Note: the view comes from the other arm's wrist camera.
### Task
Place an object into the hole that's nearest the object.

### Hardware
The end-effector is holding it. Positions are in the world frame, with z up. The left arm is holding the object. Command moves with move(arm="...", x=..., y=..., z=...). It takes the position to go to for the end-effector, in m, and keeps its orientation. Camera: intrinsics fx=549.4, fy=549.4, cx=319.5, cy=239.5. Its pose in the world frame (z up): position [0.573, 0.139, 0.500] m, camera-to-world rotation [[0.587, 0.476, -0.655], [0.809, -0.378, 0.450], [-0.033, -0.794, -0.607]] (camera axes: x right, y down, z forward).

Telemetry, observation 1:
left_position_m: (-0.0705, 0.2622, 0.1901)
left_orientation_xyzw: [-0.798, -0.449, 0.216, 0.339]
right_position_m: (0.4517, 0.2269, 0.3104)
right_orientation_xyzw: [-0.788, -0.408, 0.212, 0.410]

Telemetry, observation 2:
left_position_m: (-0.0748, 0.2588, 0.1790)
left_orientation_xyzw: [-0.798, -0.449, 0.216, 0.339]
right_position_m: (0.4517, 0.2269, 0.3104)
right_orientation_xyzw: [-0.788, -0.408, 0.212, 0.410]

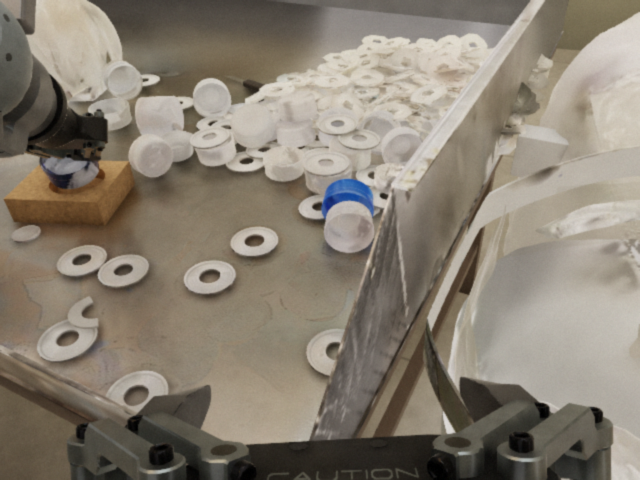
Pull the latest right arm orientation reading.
[-0.788, -0.408, 0.212, 0.410]
